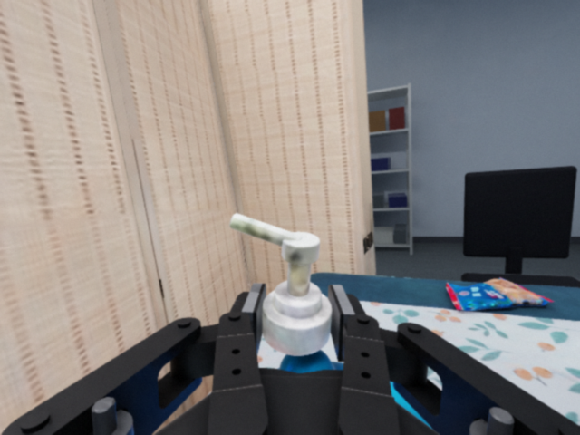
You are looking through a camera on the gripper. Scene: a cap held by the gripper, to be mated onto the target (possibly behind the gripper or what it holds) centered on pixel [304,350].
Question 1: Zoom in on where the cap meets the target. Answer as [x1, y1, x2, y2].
[210, 240, 360, 390]
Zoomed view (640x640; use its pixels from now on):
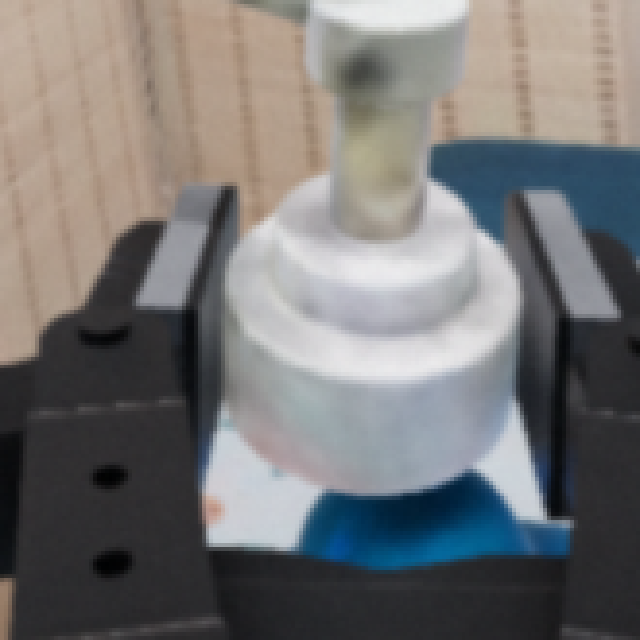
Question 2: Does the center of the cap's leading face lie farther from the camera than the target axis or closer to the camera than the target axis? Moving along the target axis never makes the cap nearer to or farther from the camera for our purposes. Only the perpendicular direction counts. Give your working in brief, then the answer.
Bottom at (366, 385), target at (403, 474)
Gap along the axis ≈ 8.6 mm
Pushed straight on, it lands at (372, 447)
Its miss has a component of 29.6 px farther from the camera
Scale that way ≈ 5.12 px/mm
Offset = 29.6 / 5.12 = 5.8 mm
So: Farther
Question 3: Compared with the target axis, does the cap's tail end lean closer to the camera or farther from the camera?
Closer
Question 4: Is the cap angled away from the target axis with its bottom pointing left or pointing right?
Left
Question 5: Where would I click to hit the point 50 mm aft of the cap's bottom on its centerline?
(388, 18)
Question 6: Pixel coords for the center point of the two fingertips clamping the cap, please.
(371, 278)
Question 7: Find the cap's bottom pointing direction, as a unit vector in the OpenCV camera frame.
[-0.04, 0.94, 0.32]
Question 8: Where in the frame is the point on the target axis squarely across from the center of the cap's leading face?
(398, 410)
